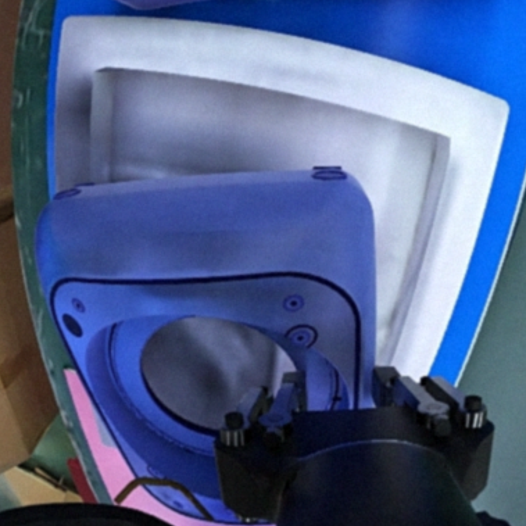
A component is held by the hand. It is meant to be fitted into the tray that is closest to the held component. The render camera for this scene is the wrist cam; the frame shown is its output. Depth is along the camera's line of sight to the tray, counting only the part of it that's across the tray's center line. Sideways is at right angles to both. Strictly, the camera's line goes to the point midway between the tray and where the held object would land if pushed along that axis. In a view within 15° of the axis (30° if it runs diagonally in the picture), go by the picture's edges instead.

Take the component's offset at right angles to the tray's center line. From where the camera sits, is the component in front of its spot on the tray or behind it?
behind
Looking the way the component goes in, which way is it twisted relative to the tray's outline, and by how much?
Counterclockwise, 11°
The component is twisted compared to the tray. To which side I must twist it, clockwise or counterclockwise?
Clockwise
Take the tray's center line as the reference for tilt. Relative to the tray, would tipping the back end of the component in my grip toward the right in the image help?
No
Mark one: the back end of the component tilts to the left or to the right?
right
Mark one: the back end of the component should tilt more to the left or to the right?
left
